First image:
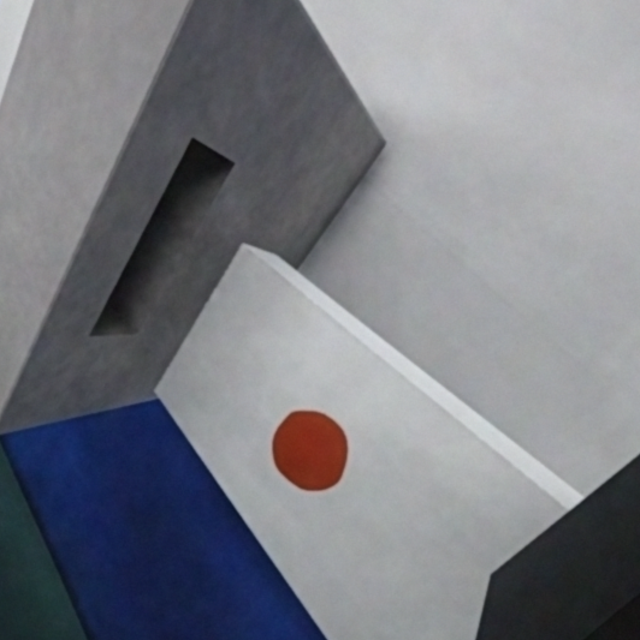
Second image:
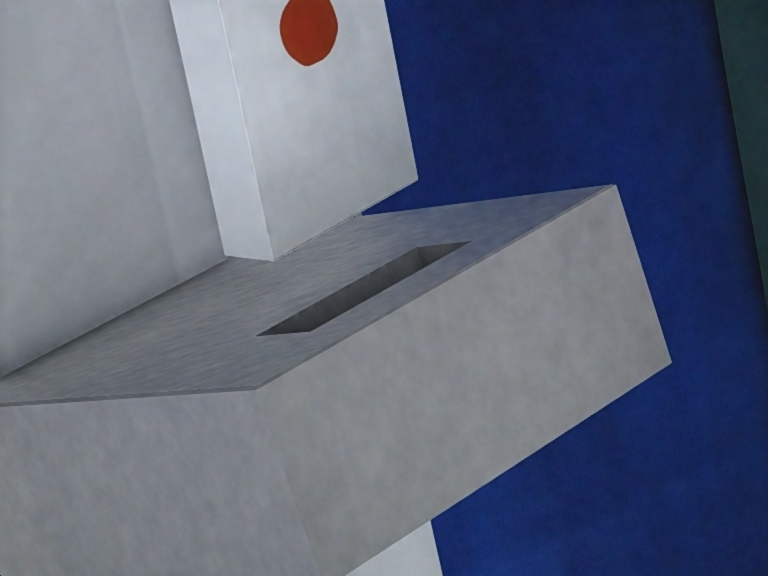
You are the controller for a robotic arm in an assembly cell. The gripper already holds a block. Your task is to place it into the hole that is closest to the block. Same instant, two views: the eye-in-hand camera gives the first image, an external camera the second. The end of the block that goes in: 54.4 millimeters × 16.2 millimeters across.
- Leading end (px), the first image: (212, 325)

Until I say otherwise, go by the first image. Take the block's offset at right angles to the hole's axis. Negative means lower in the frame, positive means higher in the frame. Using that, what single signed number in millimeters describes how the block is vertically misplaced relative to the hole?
-5.3 mm
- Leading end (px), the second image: (323, 217)
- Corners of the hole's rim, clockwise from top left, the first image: (192, 137), (235, 163), (136, 334), (88, 336)
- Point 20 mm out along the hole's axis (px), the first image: (209, 295)

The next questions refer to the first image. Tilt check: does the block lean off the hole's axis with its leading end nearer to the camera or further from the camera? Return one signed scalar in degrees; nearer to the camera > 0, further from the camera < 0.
-10

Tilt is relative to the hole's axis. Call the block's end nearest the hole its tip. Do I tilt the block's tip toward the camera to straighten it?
Yes.
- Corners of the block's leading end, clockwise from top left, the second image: (224, 256), (369, 175), (418, 179), (273, 262)
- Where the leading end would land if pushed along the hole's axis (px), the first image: (182, 297)

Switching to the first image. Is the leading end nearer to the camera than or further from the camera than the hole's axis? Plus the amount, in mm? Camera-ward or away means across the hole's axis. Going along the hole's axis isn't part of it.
Further, 25.1 mm

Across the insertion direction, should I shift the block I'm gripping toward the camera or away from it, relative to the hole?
I should shift it toward the camera.
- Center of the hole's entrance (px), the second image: (365, 287)

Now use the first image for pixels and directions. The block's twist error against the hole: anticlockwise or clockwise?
The twist error is anticlockwise.

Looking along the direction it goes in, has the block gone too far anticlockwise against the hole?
Yes
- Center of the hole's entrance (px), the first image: (159, 252)
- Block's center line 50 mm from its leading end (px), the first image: (328, 449)
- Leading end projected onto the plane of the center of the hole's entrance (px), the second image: (342, 272)
